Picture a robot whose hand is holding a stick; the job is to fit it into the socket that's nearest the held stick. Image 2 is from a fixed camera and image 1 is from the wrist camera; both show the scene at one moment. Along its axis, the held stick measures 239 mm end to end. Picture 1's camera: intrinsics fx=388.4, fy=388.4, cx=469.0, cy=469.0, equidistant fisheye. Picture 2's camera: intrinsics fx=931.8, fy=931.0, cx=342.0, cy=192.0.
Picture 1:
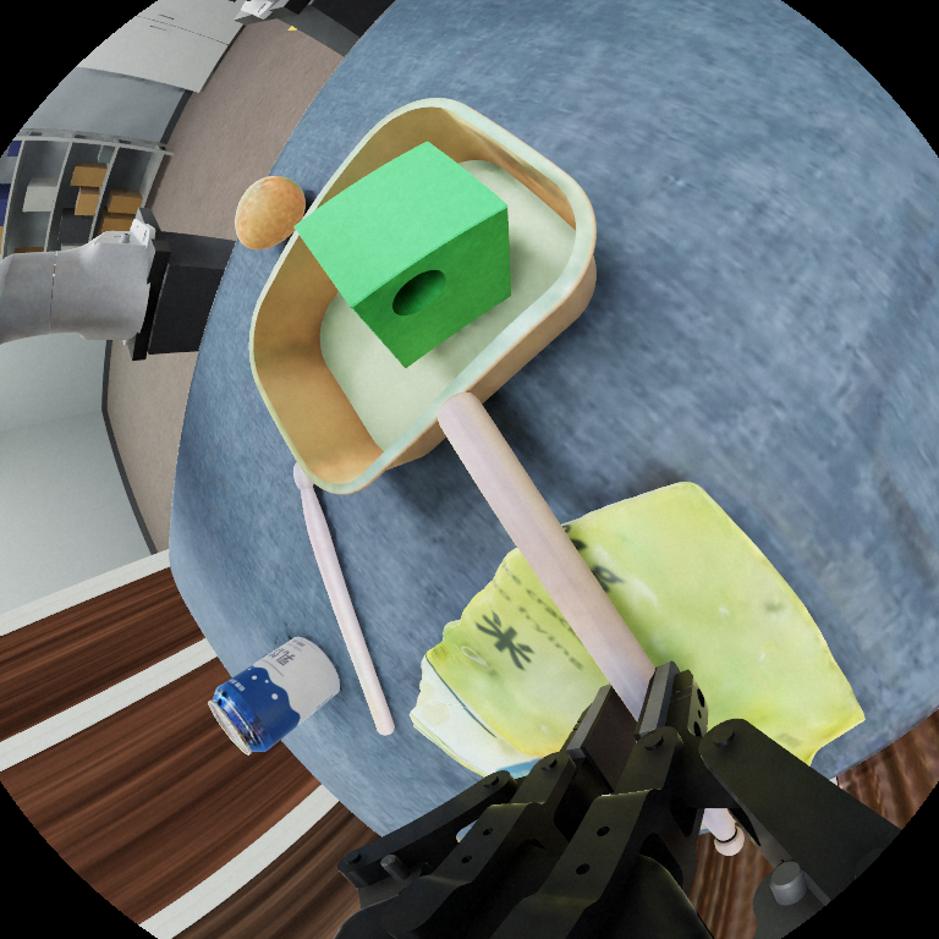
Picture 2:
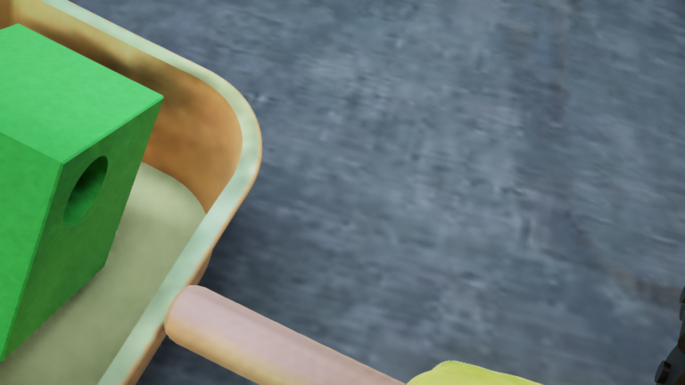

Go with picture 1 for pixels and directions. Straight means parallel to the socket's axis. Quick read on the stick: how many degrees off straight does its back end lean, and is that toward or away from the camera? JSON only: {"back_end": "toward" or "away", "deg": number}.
{"back_end": "toward", "deg": 4}
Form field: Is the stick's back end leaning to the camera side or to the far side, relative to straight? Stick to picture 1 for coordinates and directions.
The back end leans 4° to the camera side.
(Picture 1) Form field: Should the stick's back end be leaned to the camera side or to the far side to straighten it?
The back end should be leaned 4° to the far side.
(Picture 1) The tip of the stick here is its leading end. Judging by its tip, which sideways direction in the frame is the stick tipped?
Right
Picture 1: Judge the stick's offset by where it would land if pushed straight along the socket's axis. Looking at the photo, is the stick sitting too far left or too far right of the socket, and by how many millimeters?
Too far left, 13.4 mm
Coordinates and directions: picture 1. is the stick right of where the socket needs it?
no
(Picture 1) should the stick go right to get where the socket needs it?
yes
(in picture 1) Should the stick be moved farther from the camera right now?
No
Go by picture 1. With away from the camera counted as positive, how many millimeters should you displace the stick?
-9.4 mm
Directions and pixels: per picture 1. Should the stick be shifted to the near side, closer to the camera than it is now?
Yes
